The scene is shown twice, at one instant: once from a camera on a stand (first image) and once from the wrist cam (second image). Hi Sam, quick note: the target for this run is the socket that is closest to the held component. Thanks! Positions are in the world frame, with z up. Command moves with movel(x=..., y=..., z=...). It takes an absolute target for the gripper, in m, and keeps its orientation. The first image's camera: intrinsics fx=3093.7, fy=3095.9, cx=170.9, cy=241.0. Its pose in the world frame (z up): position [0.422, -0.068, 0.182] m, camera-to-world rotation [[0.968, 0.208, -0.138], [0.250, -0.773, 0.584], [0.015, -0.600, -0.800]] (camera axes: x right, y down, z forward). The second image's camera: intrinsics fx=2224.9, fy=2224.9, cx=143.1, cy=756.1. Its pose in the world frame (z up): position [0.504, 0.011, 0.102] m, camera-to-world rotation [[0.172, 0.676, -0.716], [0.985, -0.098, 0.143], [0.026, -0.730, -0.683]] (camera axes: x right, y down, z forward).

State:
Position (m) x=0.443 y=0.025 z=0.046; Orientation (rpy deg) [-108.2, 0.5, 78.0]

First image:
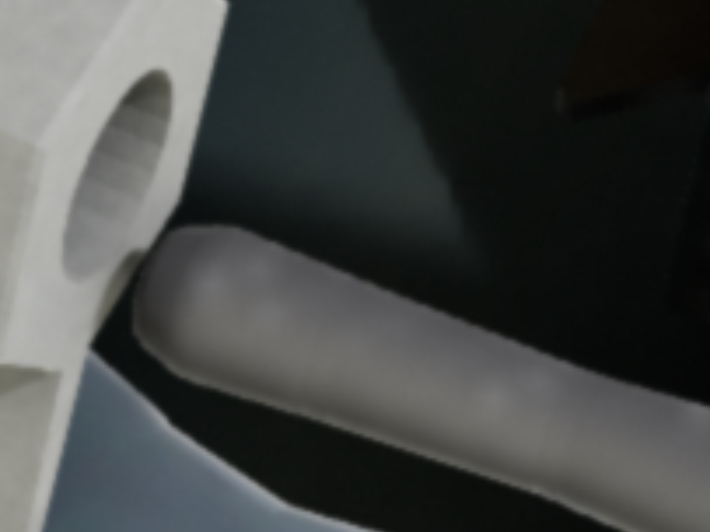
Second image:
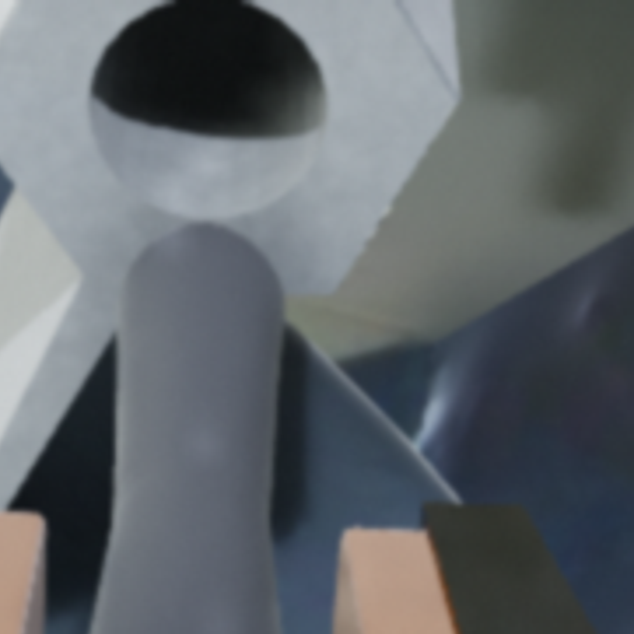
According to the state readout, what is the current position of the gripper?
x=0.443 y=0.025 z=0.046

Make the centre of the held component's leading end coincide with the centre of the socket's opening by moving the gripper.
movel(x=0.441, y=0.025, z=0.055)
